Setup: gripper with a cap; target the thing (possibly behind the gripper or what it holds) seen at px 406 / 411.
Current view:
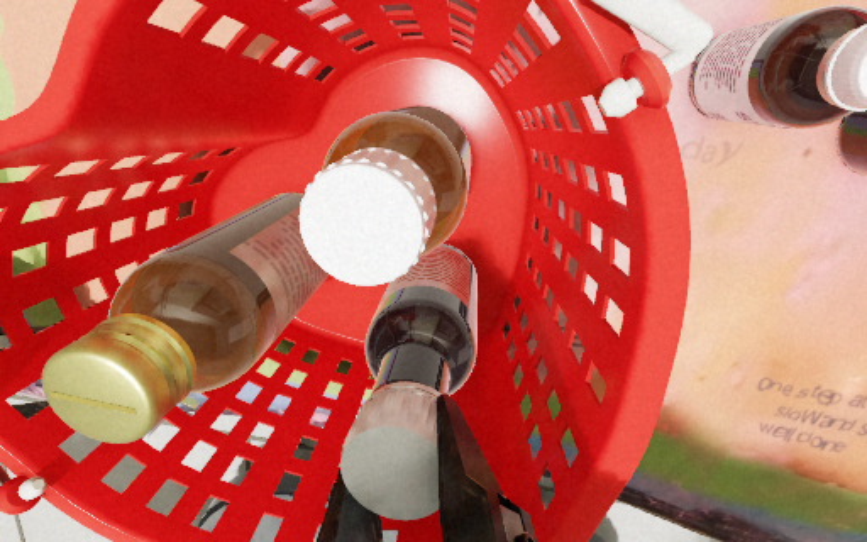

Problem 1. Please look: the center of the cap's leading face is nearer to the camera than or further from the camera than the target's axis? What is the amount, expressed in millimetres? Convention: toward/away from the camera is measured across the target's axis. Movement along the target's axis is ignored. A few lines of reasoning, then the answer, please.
Leading end at x=411, y=425, target at x=406, y=411
Gap along the axis ≈ 2.6 mm
Pushed straight on, it lands at x=412, y=419
Its miss has a component of 6.6 px further from the camera
Scale that way ≈ 2.51 px/mm
Offset = 6.6 / 2.51 = 2.6 mm
Answer: further, 2.6 mm
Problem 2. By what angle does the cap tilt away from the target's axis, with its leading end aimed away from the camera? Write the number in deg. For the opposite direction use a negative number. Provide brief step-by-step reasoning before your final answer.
Leading end at x=411, y=425
20 mm back along its center line: x=396, y=472
If it were straight, that would be at x=400, y=477
The difference has a component of 3.8 px nearer to the camera
At about 2.74 px/mm, that's 3.8 / 2.74 = 1.4 mm
Its tail end leans asin(1.4 / 20) = 4° that way, so its leading end points further from the camera
Answer: 4
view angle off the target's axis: 41°
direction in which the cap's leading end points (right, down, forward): [0.16, -0.30, 0.94]
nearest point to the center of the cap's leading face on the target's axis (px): x=404, y=417
